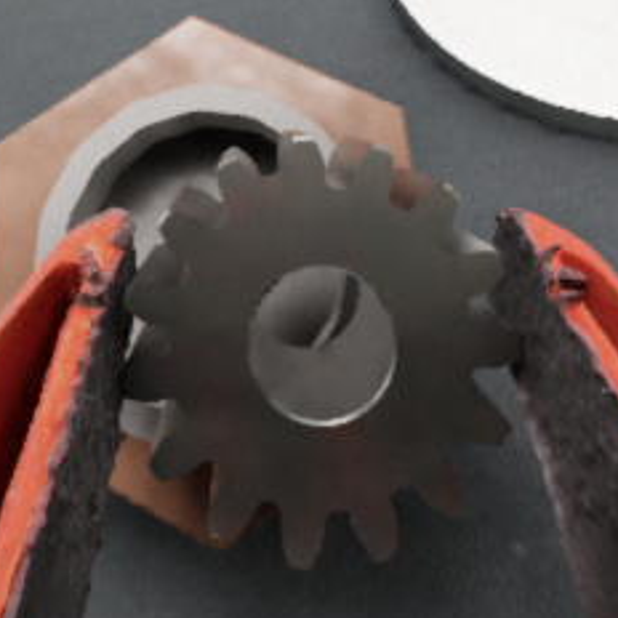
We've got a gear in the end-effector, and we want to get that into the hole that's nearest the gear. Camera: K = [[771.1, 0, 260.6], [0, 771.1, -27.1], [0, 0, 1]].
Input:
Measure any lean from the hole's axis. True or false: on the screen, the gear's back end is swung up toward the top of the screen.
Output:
False
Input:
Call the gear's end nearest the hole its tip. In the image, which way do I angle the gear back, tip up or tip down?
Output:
Tip down
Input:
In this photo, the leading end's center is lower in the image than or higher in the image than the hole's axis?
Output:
Lower
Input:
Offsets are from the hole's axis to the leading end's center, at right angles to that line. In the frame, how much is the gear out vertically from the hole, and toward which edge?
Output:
5 mm, toward the bottom edge
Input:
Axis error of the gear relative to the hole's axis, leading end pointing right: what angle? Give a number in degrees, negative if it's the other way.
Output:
-3
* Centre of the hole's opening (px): (204, 253)
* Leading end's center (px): (304, 288)
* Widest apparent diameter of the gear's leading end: 326 px
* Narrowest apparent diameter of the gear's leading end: 307 px
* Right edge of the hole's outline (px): (348, 253)
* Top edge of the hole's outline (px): (208, 110)
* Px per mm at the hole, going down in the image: 7.1
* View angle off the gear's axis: 13 degrees
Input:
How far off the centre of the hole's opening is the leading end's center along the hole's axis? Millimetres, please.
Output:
Unclear from nearly end-on: about 4 to 17 mm. A look from the side would help.
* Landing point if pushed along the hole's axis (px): (302, 286)
